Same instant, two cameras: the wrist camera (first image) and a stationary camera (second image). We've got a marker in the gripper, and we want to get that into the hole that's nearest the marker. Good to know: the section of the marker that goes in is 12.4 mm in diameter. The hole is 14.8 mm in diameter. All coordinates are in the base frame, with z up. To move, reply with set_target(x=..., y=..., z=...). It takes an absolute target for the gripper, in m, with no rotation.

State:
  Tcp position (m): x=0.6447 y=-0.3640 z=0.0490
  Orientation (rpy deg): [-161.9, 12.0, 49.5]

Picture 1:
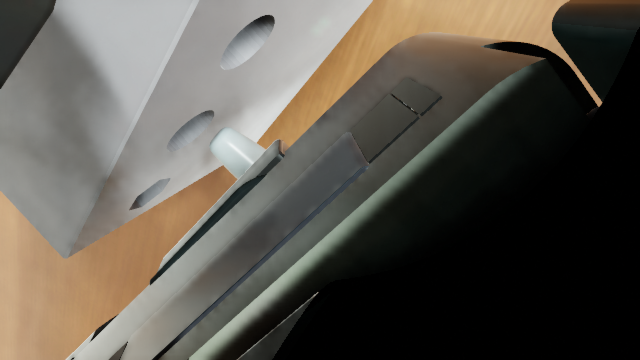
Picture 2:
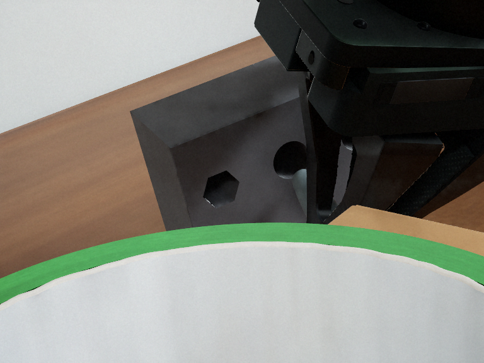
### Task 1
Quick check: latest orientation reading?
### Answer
[-161.9, 12.0, 49.5]
